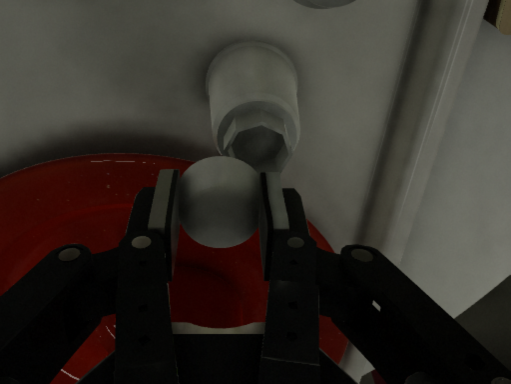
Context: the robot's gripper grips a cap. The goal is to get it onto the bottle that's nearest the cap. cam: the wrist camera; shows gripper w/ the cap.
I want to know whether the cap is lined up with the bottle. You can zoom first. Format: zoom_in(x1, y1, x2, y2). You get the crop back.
zoom_in(90, 60, 320, 290)
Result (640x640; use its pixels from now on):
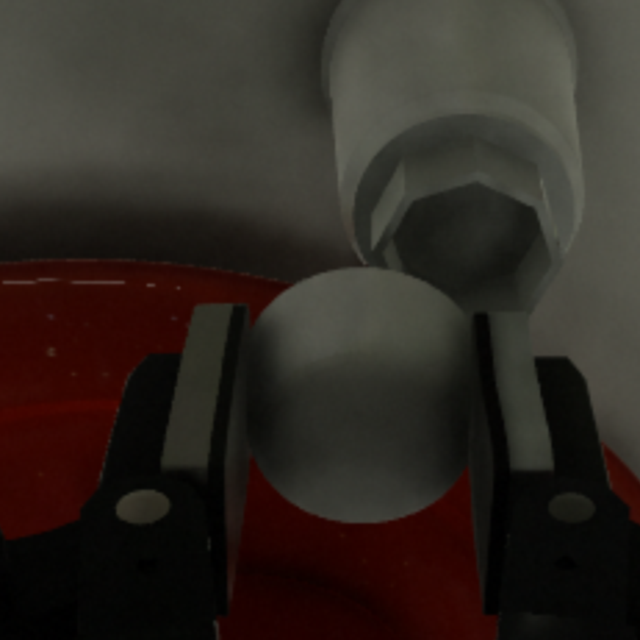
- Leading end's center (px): [363, 374]
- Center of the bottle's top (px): [468, 258]
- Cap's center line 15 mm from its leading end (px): [362, 440]
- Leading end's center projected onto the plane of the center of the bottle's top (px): [364, 316]
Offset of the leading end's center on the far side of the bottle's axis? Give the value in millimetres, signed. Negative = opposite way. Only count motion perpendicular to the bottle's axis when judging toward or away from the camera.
8.8
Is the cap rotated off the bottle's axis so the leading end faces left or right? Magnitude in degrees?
Left, 0.2°
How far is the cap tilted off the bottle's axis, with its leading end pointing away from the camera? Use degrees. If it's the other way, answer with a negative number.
1.3
